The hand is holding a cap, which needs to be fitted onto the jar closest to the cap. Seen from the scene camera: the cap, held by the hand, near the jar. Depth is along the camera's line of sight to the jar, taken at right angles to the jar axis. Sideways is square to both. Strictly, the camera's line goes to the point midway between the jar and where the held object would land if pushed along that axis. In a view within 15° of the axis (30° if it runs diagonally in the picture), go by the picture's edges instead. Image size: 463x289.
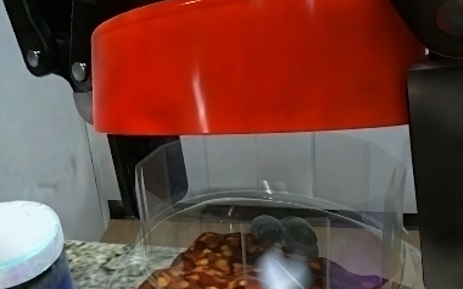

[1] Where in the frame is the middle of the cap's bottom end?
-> (232, 125)
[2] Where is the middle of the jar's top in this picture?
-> (250, 165)
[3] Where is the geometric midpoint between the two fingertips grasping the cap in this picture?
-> (269, 245)
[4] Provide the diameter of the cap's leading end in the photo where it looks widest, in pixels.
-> 329 px
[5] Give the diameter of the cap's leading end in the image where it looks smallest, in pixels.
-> 16 px
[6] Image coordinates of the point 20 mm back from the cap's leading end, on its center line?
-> (231, 27)
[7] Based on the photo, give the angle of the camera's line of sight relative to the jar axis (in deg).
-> 65 degrees
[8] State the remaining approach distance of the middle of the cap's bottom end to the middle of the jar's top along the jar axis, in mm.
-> 11.5 mm
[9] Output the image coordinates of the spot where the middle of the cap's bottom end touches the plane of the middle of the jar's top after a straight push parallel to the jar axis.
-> (236, 174)
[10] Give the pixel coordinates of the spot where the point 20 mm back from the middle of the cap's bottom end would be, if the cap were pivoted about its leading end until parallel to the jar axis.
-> (225, 28)
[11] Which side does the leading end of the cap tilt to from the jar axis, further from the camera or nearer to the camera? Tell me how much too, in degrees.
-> Nearer, 17 degrees
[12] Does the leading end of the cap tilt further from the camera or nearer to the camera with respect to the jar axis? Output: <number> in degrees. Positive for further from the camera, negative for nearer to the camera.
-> -17
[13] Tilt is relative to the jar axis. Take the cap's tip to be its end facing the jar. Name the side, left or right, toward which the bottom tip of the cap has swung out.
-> left
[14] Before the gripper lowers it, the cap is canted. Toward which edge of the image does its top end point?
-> Right
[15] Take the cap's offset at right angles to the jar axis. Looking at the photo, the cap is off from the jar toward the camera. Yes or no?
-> Yes
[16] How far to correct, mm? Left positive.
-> -2.8 mm
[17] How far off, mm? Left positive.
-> 2.8 mm
